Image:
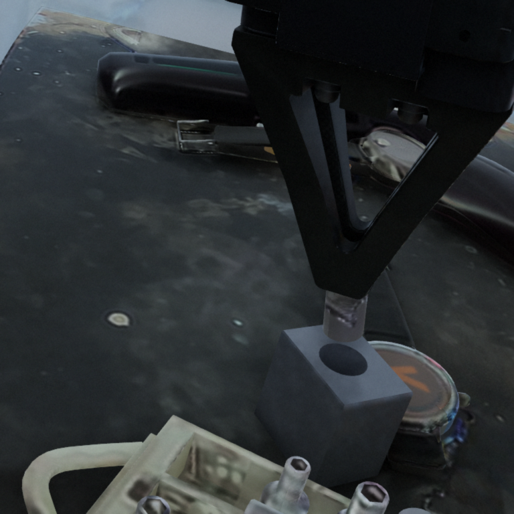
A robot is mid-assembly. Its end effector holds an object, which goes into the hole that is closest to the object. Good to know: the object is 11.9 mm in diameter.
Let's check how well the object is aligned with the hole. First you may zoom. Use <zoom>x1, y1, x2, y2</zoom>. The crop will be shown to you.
<zoom>270, 280, 380, 390</zoom>
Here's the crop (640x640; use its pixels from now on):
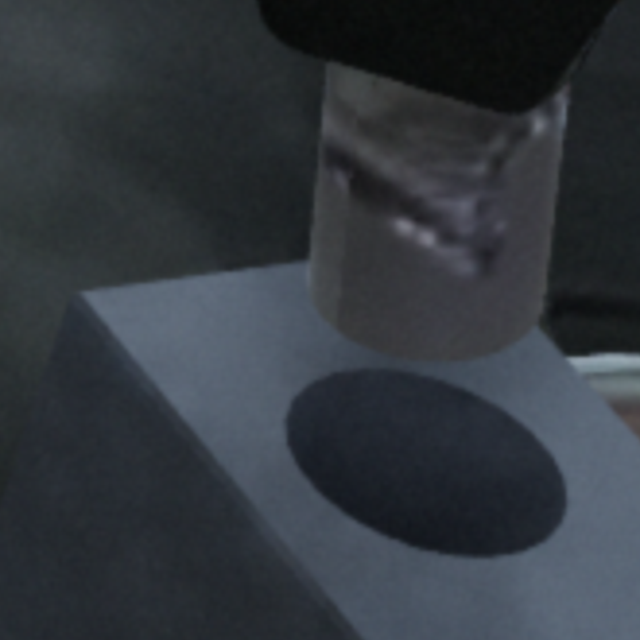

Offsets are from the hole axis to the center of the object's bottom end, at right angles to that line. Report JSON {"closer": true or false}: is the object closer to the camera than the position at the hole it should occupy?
{"closer": false}

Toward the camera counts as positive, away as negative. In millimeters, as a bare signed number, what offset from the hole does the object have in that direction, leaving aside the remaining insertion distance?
-5.4

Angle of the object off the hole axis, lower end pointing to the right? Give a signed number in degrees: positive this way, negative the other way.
12

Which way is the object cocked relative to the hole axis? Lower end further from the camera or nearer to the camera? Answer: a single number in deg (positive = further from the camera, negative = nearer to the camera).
0

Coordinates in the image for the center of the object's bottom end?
(424, 302)

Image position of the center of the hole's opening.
(426, 461)

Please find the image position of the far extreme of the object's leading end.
(447, 243)

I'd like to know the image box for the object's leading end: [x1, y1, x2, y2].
[306, 240, 542, 367]

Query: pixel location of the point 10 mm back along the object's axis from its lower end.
(441, 133)

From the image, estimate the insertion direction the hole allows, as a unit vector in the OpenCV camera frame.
[-0.25, 0.82, 0.51]

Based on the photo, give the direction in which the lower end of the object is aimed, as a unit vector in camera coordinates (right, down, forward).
[-0.05, 0.88, 0.47]

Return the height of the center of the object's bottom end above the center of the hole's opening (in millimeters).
5.4

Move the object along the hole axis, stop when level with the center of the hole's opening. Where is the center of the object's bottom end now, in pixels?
(393, 384)
